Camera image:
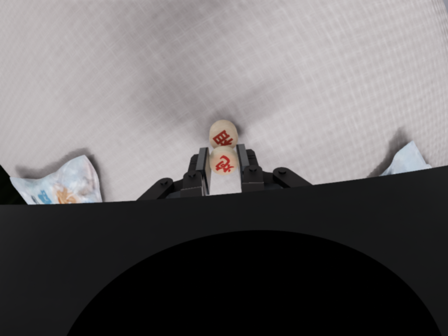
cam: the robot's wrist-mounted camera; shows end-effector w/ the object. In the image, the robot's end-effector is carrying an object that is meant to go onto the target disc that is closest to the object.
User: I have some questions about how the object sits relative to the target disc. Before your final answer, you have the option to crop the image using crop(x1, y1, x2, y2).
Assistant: crop(170, 100, 270, 200)
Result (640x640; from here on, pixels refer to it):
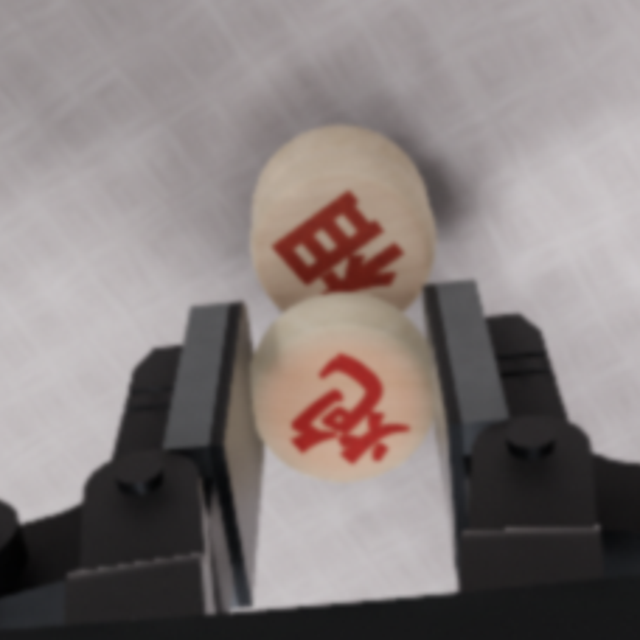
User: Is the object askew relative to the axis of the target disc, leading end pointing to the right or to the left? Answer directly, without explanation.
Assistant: Left
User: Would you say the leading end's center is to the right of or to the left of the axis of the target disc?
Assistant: Right
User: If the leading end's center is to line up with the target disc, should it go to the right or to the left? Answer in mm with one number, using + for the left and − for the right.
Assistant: 2
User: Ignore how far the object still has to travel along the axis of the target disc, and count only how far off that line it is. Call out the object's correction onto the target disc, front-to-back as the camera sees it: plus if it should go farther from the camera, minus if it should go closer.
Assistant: -14 mm
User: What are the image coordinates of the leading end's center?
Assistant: (342, 367)
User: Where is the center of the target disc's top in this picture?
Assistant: (341, 258)
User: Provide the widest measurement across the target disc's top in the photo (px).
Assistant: 178 px
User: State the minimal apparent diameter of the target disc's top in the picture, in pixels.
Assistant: 160 px
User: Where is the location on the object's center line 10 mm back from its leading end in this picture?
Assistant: (343, 406)
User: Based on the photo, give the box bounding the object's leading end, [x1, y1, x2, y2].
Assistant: [253, 288, 431, 442]
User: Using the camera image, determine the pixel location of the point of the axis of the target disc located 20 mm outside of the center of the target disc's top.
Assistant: (333, 329)
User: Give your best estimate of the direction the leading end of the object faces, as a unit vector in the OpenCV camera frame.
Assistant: [-0.02, -0.53, 0.85]
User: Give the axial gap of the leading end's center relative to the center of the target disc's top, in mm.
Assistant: 3 mm
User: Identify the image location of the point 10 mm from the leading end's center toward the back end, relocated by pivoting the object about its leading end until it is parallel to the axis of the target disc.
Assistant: (338, 406)
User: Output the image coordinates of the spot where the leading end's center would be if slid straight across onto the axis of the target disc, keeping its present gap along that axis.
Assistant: (340, 268)
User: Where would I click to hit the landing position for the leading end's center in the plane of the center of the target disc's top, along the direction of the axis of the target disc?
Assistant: (343, 356)
